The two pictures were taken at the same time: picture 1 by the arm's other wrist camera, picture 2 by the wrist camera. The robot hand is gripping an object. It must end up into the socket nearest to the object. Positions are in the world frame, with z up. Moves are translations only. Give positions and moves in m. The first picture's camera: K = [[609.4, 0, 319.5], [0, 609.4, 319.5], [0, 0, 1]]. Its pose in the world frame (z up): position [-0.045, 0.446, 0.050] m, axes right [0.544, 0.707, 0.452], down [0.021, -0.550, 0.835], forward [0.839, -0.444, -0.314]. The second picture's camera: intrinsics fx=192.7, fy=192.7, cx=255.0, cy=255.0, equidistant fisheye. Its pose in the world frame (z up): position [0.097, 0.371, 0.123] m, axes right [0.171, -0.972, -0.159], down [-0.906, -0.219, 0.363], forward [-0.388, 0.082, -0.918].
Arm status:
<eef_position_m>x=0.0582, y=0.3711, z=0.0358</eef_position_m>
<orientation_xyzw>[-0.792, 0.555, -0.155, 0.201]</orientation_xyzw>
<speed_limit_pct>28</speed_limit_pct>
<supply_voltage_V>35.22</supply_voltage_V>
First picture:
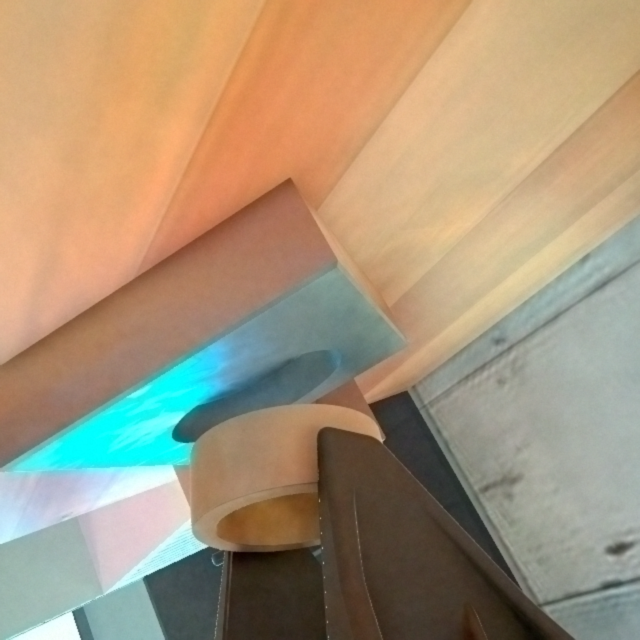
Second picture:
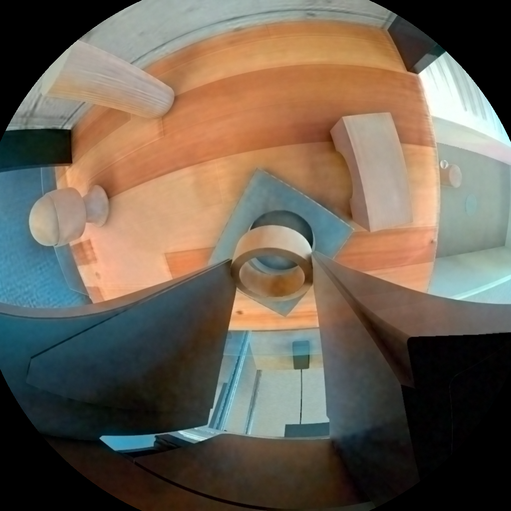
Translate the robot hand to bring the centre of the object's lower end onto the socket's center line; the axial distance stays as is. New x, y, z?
x=0.0607, y=0.3687, z=0.0358
